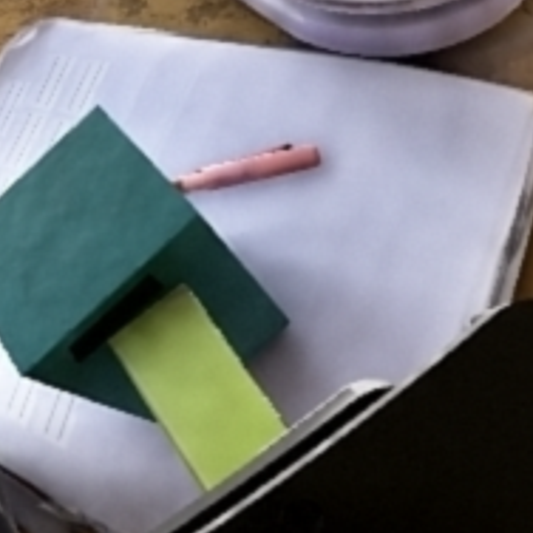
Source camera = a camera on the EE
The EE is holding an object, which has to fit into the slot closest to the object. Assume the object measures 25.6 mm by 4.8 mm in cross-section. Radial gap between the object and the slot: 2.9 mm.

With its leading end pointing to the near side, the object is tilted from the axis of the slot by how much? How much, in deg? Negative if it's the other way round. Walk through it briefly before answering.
Leading end at (148, 314)
30 mm back along its center line: (208, 405)
If it were straight, that would be at (214, 398)
The difference has a component of 2.6 px to the far side
At about 1.32 px/mm, that's 2.6 / 1.32 = 2.0 mm
Its tail end leans asin(2.0 / 30) = 4° that way, so its leading end points to the near side
So: 4

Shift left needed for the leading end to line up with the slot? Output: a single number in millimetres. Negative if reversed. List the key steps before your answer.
Leading end at (148, 314), slot at (113, 320)
Gap along the axis ≈ 2.2 mm
Pushed straight in, it lands at (143, 308)
Its miss has a component of 31.4 px right
Scale that way ≈ 3.79 px/mm
Offset = 31.4 / 3.79 = 8.3 mm
So: 8.3

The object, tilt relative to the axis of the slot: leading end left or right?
Right

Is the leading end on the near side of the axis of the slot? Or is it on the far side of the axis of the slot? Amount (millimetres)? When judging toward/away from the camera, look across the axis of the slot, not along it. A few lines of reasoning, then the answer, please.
Leading end at (148, 314), slot at (113, 320)
Gap along the axis ≈ 2.2 mm
Pushed straight in, it lands at (143, 308)
Its miss has a component of 8.7 px to the far side
Scale that way ≈ 1.85 px/mm
Offset = 8.7 / 1.85 = 4.7 mm
So: Far side, 4.7 mm
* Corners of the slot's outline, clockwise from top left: (60, 354), (149, 273), (165, 286), (80, 363)
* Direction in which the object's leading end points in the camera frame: [-0.53, -0.74, 0.43]
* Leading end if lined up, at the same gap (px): (117, 326)
